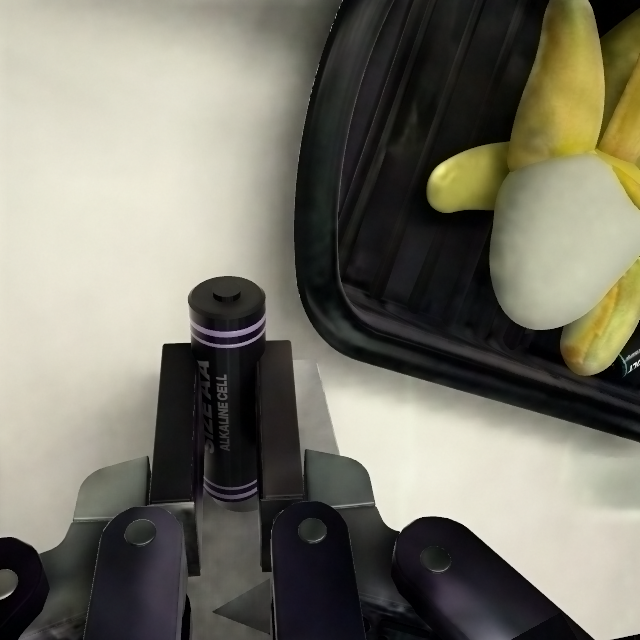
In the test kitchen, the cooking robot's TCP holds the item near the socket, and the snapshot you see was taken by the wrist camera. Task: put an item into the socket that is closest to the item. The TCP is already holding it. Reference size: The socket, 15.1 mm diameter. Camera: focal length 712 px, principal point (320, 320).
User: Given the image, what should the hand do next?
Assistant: Swing the item's rear end 5.7° farther from the camera, pivoting on its leading end. Shift the item 2 mm right. Then slide it straight in.
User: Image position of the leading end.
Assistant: (234, 479)
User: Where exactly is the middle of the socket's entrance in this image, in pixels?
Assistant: (244, 487)
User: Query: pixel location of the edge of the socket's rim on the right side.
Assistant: (278, 485)
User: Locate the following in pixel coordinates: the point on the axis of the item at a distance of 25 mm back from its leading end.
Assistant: (230, 394)
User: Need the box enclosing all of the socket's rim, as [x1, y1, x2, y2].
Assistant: [210, 465, 278, 512]
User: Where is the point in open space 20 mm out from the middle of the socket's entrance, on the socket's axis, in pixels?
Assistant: (242, 416)
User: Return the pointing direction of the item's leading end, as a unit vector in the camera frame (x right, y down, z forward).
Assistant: [-0.04, 0.81, 0.58]
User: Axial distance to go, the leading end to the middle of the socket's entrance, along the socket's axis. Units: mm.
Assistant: 3 mm
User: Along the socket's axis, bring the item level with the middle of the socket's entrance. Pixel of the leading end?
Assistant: (234, 487)
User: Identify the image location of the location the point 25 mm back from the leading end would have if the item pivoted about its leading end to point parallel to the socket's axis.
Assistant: (231, 386)
